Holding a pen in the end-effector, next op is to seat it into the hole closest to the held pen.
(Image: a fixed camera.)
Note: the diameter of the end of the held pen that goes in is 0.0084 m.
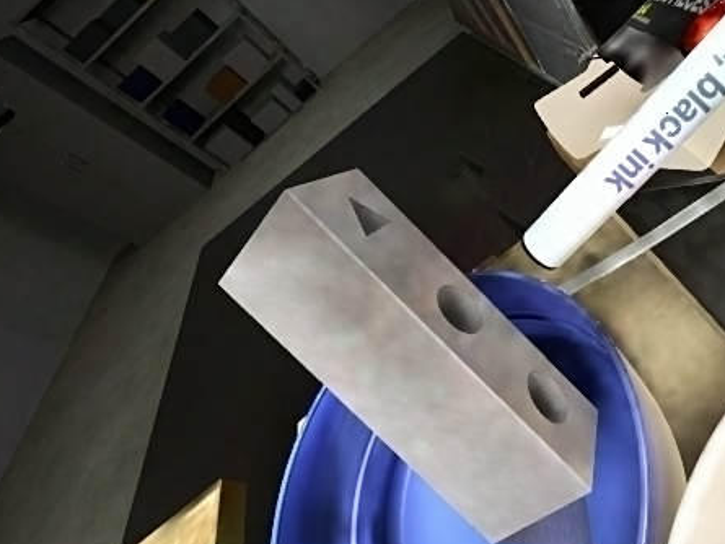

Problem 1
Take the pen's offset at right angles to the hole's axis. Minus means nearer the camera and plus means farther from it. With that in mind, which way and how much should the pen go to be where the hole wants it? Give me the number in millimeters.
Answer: -4.5 mm

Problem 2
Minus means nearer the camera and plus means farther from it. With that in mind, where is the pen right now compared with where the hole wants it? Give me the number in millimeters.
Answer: +4.5 mm

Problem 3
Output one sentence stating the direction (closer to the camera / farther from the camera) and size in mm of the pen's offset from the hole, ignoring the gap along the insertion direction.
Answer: The pen is 4.5 mm farther from the camera.

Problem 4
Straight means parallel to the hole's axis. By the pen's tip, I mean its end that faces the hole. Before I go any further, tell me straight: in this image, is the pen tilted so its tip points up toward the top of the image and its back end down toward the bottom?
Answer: No

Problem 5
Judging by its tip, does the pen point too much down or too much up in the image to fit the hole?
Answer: down
